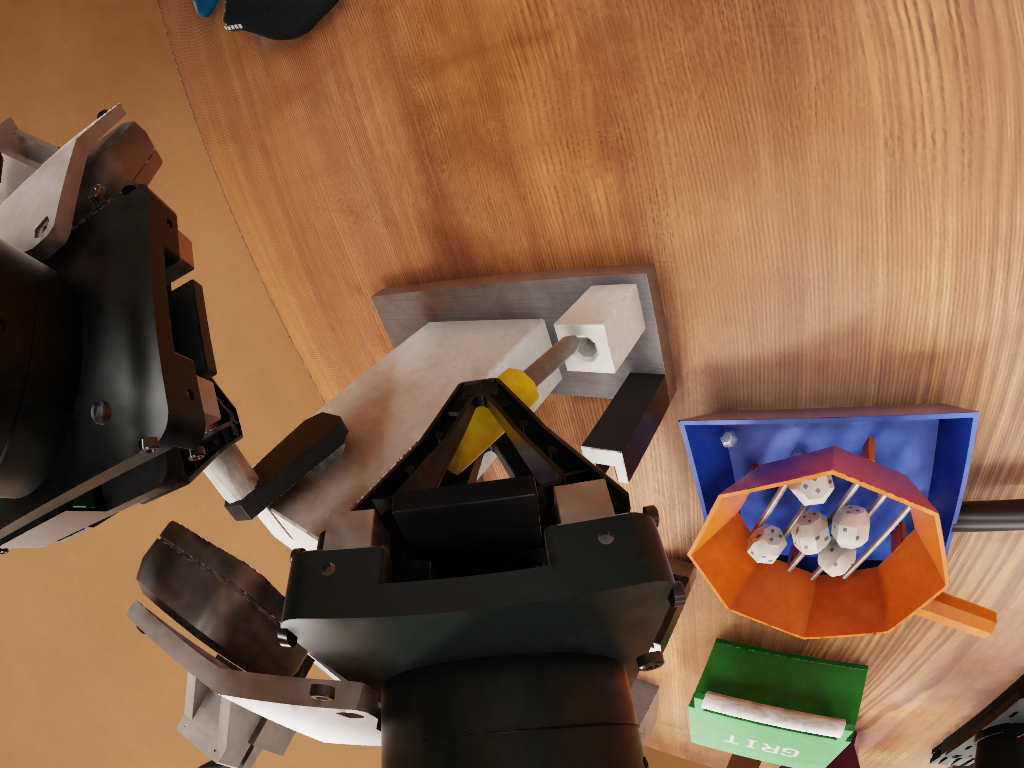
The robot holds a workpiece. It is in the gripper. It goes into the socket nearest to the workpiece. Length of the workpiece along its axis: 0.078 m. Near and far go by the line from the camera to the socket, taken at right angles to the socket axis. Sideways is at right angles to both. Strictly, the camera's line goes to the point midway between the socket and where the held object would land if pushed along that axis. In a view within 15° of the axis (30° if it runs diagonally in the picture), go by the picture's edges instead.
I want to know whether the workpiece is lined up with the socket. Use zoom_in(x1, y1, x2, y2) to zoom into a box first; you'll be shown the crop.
zoom_in(530, 290, 630, 390)
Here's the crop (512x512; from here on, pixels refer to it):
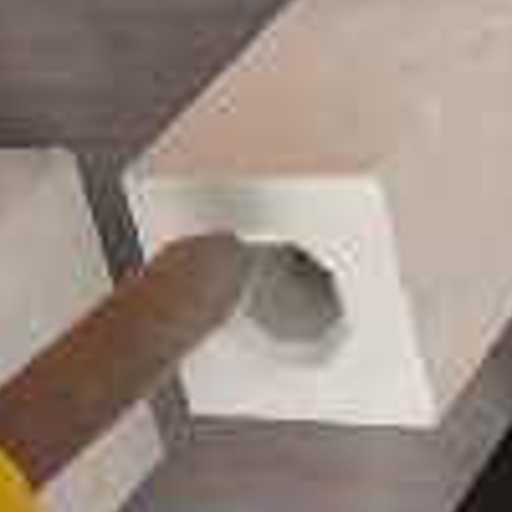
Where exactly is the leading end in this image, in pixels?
(232, 251)
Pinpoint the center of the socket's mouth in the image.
(278, 301)
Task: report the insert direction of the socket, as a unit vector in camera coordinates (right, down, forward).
[0.53, -0.56, 0.63]
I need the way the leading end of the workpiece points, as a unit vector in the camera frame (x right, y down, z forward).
[0.63, -0.55, 0.55]
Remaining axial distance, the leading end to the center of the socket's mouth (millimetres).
1.7 mm
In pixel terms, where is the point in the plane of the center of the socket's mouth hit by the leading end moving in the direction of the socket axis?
(241, 241)
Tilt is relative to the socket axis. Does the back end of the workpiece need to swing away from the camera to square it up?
No
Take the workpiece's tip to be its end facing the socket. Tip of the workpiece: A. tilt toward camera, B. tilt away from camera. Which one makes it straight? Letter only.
B
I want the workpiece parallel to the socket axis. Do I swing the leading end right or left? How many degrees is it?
left, 6 degrees
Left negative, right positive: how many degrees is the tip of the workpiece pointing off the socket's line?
6°
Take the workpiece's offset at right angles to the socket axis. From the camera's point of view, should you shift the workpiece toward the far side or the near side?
The far side
